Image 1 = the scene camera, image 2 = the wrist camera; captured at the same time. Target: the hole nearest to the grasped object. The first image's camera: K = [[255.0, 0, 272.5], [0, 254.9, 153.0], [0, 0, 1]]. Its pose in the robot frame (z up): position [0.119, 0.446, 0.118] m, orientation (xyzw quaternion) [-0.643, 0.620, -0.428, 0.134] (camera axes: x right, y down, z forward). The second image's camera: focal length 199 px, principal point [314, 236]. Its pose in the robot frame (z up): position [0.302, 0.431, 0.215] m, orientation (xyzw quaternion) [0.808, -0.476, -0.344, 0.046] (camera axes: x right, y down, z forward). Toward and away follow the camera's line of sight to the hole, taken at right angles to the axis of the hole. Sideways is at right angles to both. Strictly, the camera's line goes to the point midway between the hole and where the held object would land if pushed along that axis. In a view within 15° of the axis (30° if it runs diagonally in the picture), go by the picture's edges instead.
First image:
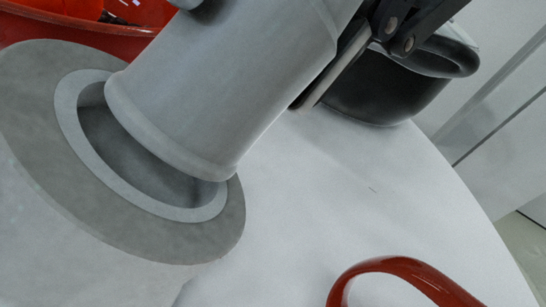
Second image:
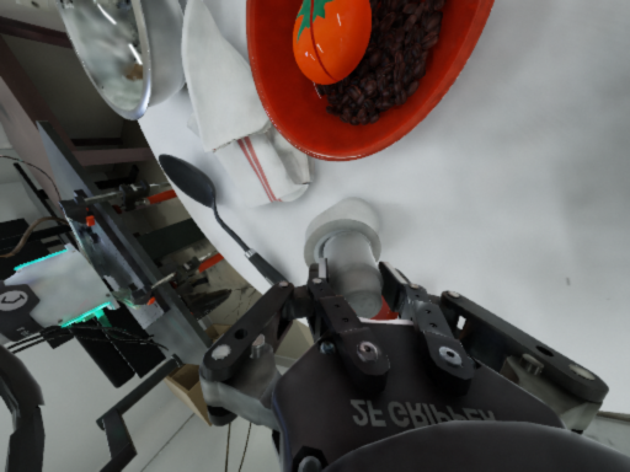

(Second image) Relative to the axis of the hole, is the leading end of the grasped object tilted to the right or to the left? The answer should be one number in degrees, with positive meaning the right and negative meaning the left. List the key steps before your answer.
Leading end at [347, 251]
50 mm back along its center line: [355, 285]
If it were straight, that would be at [356, 291]
The difference has a component of 0.4 px to the left
At about 1.39 px/mm, that's 0.4 / 1.39 = 0.3 mm
Its rear end leans asin(0.3 / 50) = 0° that way
Answer: 0
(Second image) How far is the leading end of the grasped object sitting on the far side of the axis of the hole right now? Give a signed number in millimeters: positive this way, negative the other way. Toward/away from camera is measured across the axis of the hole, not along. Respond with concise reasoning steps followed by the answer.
The second image: leading end at [347, 251], hole at [342, 254]
The first image: leading end at [176, 131], hole at [162, 142]
Let g be the gap along the axis, d the offset away from the second image's camera, and s the offset to the right in the second image
s ≈ 5.3 mm
In the second image it looks -1.2 mm out along the axis: 0.6 g + 0.8 d - 0.02 s = -1.2
In the first image it looks 5.5 mm out along the axis: 0.87 g - 0.3 d + 0.4 s = 5.5
Solving: g = 2.7 mm, d = -3.4 mm
Answer: -3.4
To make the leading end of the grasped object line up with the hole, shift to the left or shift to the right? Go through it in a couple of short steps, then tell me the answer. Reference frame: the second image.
Leading end at [347, 251], hole at [342, 254]
Gap along the axis ≈ 2.8 mm
Pushed straight in, it lands at [346, 250]
Its miss has a component of 5.5 px to the right
Scale that way ≈ 1.04 px/mm
Offset = 5.5 / 1.04 = 5.3 mm
Answer: left
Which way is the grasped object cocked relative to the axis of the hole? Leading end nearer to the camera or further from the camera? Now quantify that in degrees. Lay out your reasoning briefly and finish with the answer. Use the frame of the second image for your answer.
Leading end at [347, 251]
50 mm back along its center line: [355, 285]
If it were straight, that would be at [356, 291]
The difference has a component of 6.1 px nearer to the camera
At about 0.98 px/mm, that's 6.1 / 0.98 = 6.2 mm
Its rear end leans asin(6.2 / 50) = 7° that way, so its leading end points further from the camera
Answer: 7° further
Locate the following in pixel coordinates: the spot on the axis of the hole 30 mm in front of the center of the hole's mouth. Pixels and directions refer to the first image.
[235, 76]
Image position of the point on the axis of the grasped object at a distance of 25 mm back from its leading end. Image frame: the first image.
[227, 73]
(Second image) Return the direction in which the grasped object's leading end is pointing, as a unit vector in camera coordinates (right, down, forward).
[0.03, -0.41, 0.91]
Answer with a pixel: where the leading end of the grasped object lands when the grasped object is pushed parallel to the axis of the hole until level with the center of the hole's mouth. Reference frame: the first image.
[170, 136]
